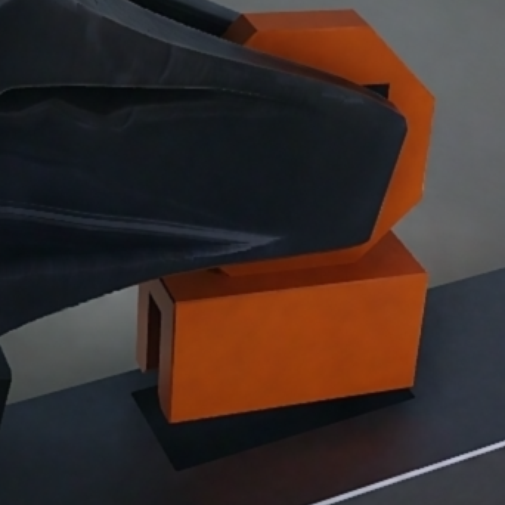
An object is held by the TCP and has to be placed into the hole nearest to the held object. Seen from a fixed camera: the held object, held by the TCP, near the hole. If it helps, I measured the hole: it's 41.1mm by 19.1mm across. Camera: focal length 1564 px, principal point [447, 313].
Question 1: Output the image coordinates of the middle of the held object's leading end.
[275, 374]
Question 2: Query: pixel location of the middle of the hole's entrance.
[274, 395]
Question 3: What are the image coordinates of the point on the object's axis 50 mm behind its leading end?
[301, 79]
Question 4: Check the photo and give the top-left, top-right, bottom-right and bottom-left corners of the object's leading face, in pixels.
[135, 360], [369, 329], [413, 387], [168, 424]
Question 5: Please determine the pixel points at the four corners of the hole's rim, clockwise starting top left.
[130, 392], [361, 327], [415, 397], [176, 472]
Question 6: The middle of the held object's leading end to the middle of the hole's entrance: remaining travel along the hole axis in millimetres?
4.6 mm
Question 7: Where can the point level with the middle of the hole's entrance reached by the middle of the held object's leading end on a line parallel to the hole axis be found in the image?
[274, 395]
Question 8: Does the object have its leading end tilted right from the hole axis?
no
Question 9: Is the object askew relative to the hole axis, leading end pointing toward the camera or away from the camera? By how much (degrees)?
toward, 9 deg
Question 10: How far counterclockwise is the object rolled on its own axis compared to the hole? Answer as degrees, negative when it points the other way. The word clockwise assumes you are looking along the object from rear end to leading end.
-5
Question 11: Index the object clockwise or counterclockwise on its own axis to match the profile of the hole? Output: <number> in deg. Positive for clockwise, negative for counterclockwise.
-5
